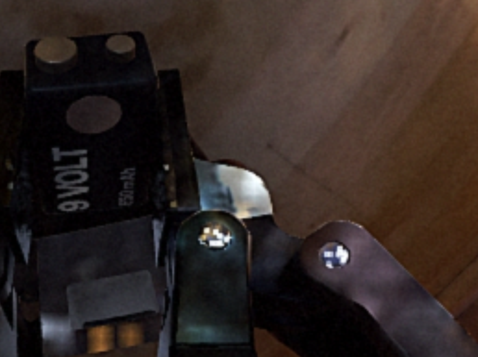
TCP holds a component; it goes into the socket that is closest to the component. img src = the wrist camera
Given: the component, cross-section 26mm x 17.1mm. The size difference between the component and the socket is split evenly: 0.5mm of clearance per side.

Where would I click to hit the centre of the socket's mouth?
[111, 299]
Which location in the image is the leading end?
[92, 186]
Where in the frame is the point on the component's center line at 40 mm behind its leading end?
[89, 75]
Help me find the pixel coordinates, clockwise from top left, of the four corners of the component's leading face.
[40, 165], [136, 156], [147, 207], [43, 217]
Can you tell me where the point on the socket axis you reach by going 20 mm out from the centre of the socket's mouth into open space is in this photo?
[102, 267]
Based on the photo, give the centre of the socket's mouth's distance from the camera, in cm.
17.2 cm
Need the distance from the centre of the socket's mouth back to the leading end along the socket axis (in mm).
49 mm
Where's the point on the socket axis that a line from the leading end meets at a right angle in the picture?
[85, 206]
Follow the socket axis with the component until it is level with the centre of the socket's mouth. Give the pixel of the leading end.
[116, 282]
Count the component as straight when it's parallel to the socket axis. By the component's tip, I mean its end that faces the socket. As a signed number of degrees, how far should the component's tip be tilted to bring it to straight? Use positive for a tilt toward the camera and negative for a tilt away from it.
+9°
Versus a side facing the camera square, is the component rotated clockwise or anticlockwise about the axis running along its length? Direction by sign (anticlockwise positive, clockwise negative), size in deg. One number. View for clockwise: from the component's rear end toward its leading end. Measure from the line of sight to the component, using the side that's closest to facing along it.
5
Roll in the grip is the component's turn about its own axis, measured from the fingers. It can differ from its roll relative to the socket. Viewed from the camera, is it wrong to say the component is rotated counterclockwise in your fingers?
No
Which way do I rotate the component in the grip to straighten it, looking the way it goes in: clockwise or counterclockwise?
clockwise
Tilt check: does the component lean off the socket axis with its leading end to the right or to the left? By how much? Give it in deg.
left, 6°
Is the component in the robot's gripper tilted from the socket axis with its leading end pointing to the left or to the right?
left
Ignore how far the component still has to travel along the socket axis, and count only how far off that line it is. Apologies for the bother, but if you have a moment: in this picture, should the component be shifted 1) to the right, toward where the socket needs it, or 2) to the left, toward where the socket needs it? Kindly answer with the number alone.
2
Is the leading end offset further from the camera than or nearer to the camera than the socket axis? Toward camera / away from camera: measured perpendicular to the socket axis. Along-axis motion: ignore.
further
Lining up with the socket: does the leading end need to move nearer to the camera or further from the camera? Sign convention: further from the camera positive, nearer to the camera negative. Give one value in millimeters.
-6
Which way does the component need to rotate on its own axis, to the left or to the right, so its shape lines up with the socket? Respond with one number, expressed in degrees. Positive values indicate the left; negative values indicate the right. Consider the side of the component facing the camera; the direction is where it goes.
-1
